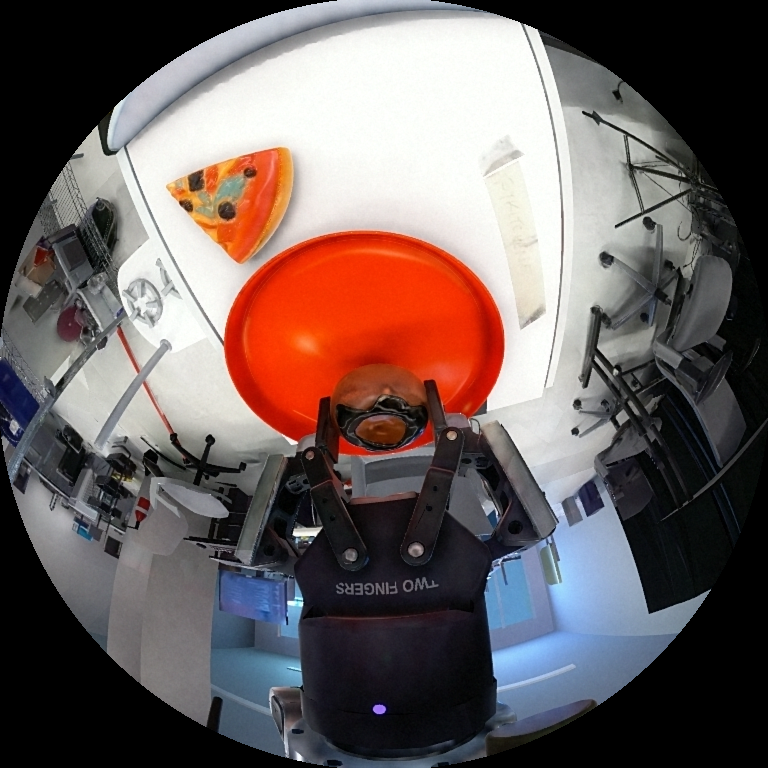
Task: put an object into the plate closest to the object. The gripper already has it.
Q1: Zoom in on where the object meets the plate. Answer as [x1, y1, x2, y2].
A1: [290, 100, 760, 570]
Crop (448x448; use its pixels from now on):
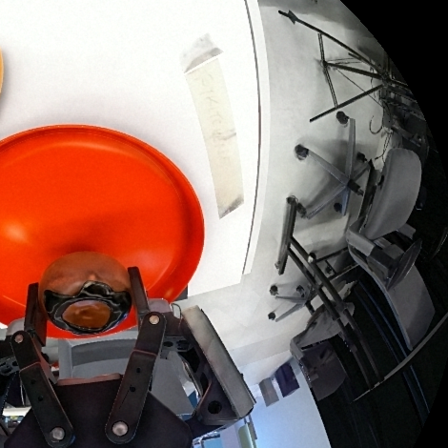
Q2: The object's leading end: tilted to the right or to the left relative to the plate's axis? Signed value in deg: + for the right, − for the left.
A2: 0
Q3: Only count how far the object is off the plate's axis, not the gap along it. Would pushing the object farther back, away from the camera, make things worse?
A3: Yes
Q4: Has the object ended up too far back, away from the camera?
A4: Yes
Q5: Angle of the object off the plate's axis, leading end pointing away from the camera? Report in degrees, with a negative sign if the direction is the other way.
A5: -1
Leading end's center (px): (85, 283)
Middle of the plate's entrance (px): (70, 266)
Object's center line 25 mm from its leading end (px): (87, 313)
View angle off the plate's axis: 42 degrees
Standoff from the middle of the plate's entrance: 7.9 mm
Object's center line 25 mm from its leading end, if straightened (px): (86, 313)
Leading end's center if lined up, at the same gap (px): (70, 274)
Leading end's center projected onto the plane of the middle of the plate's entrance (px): (84, 275)
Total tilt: 1 degree
